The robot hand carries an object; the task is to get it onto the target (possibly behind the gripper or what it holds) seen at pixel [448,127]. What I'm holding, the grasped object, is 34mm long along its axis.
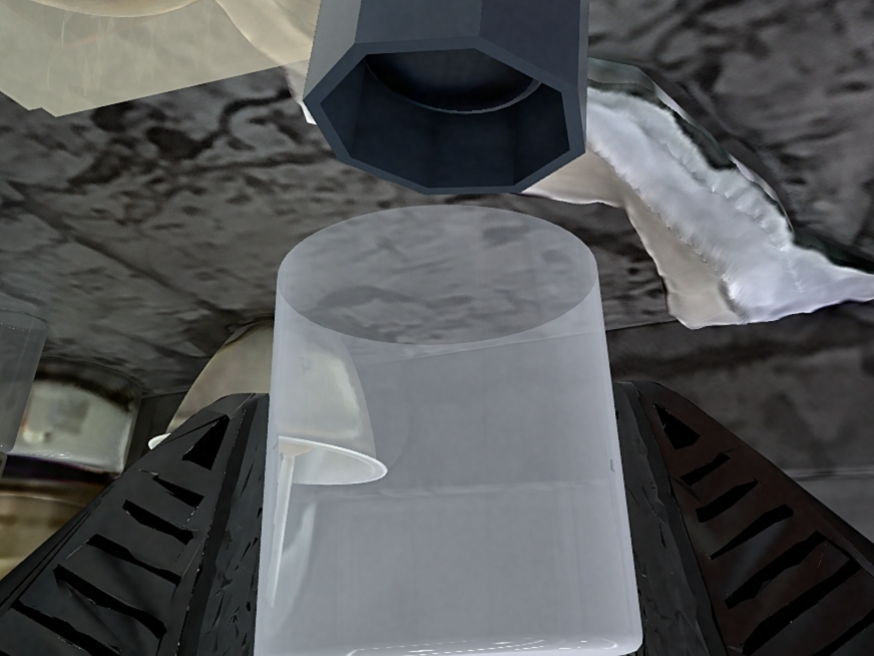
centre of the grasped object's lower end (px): (439, 286)
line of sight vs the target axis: 56°
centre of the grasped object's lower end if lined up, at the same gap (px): (437, 228)
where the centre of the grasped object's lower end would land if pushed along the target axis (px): (448, 195)
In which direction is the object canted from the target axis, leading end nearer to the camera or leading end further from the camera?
further
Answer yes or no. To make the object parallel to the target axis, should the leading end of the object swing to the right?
yes
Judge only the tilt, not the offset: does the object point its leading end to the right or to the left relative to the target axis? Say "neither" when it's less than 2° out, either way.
left
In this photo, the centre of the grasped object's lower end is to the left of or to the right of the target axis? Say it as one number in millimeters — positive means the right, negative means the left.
0.7
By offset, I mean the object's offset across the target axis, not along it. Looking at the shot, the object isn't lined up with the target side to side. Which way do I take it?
Left
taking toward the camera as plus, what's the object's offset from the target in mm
-12.7 mm
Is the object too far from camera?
Yes
